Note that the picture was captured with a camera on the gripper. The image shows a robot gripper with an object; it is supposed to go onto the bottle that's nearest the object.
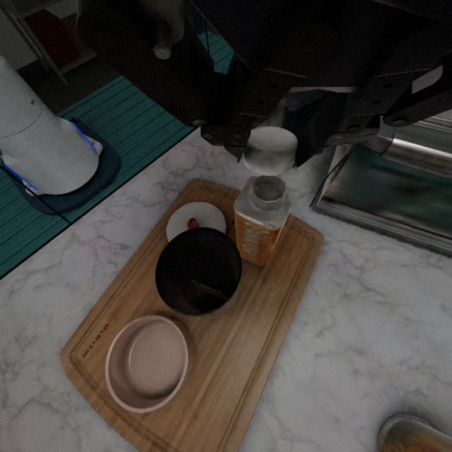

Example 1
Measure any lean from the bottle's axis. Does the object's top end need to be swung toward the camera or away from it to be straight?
The top end needs to be swung toward the camera.

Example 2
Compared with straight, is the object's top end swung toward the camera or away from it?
The top end is swung away from the camera.

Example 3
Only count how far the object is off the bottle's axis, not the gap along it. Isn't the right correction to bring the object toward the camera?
No

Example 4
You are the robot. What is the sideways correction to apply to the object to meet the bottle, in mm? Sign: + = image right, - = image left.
+5.2 mm
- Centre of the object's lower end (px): (267, 161)
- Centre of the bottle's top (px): (268, 187)
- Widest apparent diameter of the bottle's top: 36 px
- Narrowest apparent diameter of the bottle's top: 29 px
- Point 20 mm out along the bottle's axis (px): (271, 175)
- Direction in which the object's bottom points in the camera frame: [0.00, 0.64, 0.77]
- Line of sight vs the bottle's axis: 36°
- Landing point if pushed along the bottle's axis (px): (262, 192)
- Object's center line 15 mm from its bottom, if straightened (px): (270, 148)
